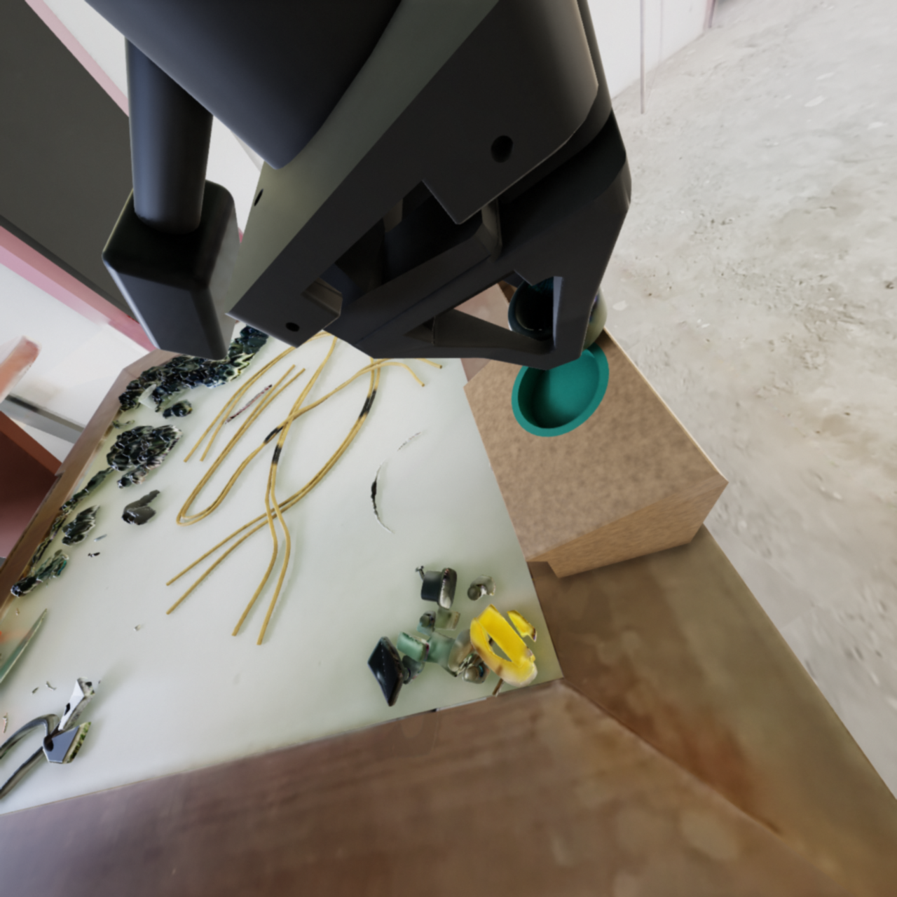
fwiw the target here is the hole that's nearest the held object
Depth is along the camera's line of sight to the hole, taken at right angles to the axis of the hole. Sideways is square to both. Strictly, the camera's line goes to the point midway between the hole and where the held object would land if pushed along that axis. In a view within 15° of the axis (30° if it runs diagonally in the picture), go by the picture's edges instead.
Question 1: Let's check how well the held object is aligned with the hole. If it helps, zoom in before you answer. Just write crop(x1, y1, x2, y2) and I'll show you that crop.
crop(460, 180, 750, 470)
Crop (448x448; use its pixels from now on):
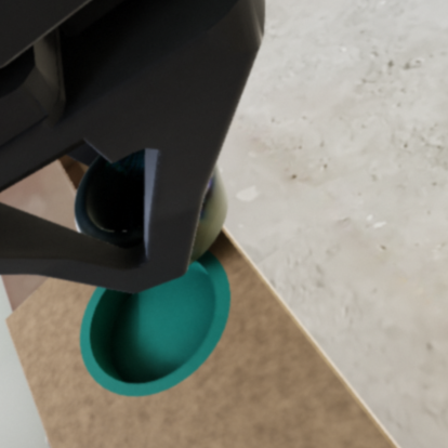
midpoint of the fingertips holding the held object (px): (150, 221)
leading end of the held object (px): (157, 223)
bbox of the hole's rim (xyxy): [89, 253, 215, 383]
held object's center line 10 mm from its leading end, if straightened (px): (138, 205)
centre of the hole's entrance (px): (146, 318)
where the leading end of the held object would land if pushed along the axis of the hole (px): (166, 232)
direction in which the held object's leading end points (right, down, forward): [0.59, 0.26, 0.77]
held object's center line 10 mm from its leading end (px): (144, 202)
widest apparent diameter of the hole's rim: 144 px
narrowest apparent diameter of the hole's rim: 109 px

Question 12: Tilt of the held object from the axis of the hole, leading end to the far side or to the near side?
far side

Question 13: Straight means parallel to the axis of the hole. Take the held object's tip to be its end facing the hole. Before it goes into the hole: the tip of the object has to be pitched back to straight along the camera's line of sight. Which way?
Toward the lens
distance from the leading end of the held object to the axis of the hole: 25 mm
